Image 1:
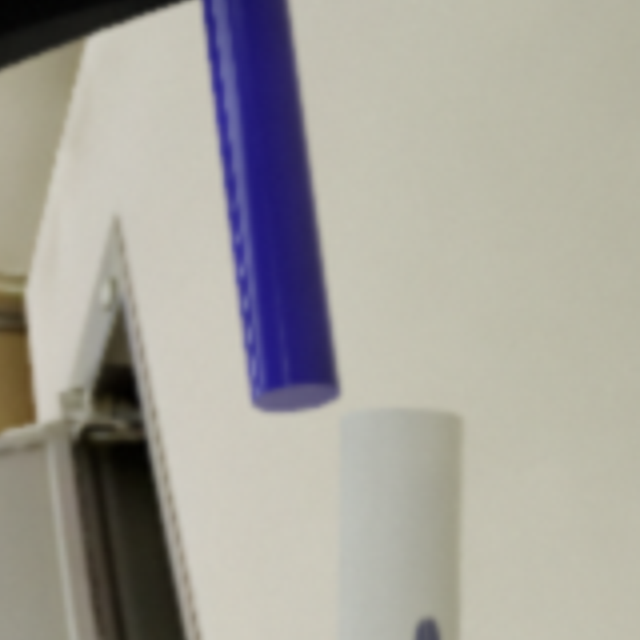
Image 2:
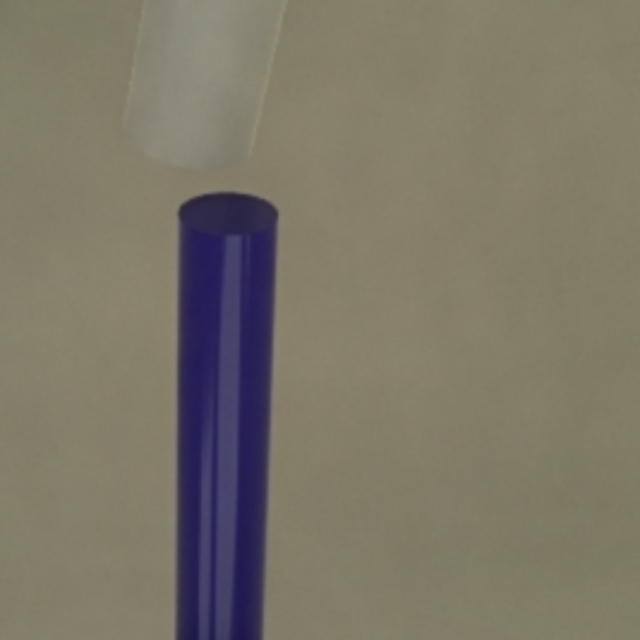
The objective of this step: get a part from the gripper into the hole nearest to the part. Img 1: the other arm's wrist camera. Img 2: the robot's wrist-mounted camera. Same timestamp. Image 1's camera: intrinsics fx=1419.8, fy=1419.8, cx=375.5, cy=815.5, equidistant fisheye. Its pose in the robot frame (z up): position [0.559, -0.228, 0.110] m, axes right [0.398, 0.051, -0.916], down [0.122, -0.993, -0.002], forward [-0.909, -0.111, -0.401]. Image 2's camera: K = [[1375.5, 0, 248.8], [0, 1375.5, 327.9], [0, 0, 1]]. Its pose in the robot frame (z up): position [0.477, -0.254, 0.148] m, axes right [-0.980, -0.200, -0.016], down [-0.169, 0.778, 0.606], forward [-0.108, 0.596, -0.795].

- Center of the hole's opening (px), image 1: [402, 418]
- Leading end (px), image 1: [296, 398]
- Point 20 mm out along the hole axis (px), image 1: [407, 137]
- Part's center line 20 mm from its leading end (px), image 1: [262, 137]
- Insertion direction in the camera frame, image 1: [-0.02, 0.99, 0.12]
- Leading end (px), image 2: [228, 213]
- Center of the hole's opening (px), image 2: [188, 136]
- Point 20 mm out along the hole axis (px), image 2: [138, 383]
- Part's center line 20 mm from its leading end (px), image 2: [222, 484]
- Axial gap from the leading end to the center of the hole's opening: 1.2 mm
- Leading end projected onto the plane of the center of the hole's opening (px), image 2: [232, 195]
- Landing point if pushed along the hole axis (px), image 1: [296, 416]

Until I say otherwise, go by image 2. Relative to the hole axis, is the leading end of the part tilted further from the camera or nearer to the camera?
Further

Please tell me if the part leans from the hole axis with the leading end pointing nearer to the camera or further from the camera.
Further

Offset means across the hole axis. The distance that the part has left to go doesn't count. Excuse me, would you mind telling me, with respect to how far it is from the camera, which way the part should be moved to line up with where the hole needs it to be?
Farther from the camera

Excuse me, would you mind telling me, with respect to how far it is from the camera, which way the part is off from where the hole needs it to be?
Too near the camera

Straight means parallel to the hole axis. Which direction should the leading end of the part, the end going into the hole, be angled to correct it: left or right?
right

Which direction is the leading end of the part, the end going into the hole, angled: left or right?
left

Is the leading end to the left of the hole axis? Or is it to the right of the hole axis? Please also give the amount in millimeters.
Right, 3.4 mm

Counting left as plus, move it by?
3.4 mm

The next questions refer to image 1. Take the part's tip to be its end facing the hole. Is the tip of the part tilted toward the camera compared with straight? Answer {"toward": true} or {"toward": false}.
{"toward": true}

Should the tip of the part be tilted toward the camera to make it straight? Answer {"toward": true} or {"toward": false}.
{"toward": false}

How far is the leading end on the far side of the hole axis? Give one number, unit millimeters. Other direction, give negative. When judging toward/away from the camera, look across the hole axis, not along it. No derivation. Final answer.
0.3
